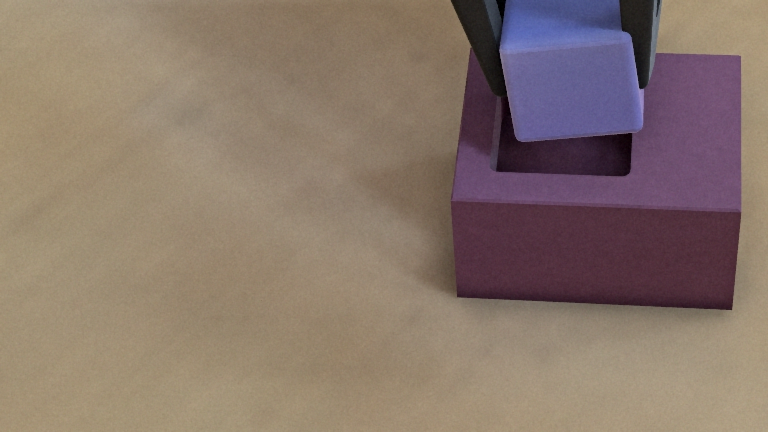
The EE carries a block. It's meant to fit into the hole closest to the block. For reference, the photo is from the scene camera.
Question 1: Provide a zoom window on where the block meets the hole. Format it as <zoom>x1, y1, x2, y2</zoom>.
<zoom>410, 0, 730, 320</zoom>
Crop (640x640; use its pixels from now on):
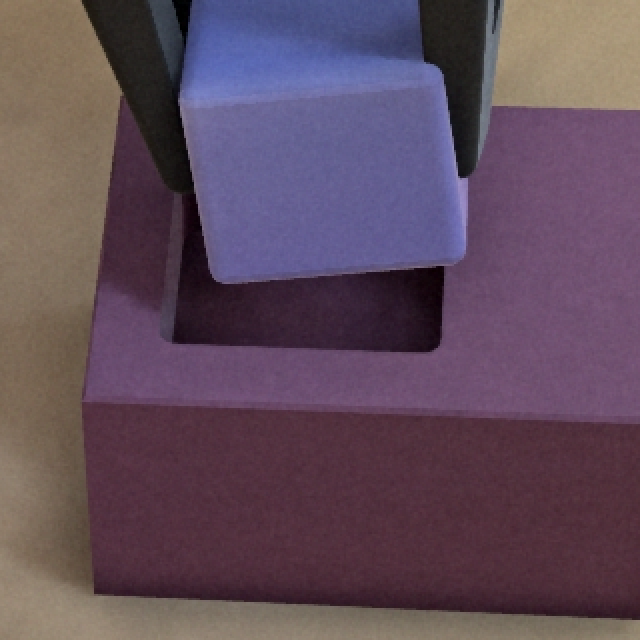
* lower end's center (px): (343, 202)
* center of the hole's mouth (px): (306, 242)
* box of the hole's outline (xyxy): [157, 137, 450, 353]
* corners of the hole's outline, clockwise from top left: (180, 137), (450, 146), (440, 353), (157, 343)
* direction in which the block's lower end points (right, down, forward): [0.19, 0.78, 0.59]
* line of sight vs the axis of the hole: 45°
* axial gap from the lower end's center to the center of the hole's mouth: 8.1 mm
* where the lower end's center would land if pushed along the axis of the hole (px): (343, 252)

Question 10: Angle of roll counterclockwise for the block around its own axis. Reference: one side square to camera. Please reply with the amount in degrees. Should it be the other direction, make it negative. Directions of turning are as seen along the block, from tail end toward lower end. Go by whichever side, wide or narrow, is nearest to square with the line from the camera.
-7

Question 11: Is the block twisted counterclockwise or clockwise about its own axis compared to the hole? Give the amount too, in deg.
counterclockwise, 1°

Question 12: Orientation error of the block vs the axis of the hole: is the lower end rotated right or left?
right

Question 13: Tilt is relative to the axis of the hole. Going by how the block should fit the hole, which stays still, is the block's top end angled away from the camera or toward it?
The top end is angled 10 degrees away from the camera.

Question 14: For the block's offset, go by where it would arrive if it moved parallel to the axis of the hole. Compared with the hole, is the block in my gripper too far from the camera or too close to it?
It's too close to the camera.
